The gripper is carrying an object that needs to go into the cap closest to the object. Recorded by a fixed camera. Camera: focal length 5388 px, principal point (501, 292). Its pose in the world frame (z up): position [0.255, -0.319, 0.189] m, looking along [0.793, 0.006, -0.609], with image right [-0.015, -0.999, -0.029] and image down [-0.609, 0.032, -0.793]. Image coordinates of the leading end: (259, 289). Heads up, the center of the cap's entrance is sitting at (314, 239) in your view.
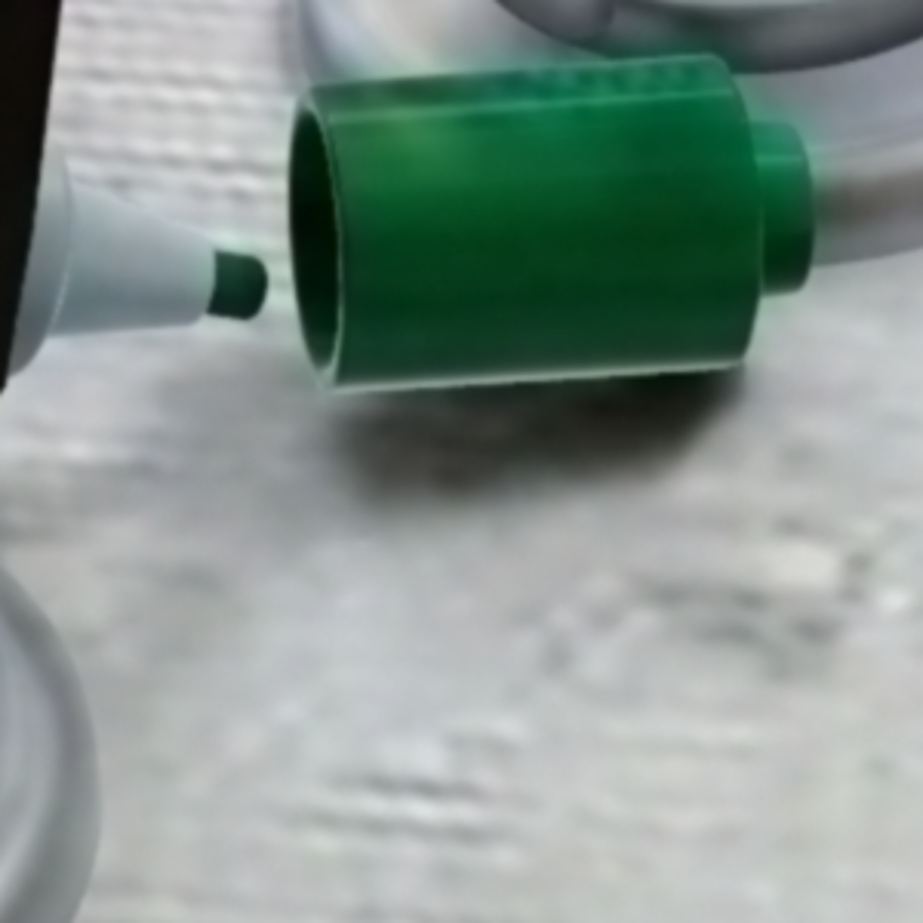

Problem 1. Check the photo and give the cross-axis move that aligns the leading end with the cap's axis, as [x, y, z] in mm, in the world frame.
[1.7, 0.1, 1.9]
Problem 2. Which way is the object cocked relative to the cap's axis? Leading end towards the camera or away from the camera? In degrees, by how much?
away, 13°
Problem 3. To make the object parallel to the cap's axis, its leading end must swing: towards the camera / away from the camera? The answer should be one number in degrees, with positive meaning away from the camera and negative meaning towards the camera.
-13
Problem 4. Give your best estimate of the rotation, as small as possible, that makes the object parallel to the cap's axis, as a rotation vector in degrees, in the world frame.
[-17, -3, -3]
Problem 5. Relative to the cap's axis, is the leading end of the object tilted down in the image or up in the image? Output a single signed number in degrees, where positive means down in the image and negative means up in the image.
12
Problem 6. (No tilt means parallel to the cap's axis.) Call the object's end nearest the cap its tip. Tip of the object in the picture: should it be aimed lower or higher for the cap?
higher
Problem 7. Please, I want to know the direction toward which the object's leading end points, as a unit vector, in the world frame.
[0.23, -0.89, -0.39]
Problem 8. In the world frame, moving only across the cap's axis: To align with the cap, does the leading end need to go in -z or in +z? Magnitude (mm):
+z, 2 mm
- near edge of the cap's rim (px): (336, 237)
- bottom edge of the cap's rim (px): (322, 367)
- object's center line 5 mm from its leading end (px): (174, 276)
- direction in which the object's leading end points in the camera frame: [0.90, 0.14, 0.42]
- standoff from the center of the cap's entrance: 3 mm
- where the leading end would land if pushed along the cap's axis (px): (317, 285)
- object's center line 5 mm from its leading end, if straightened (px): (168, 295)
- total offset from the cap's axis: 3 mm
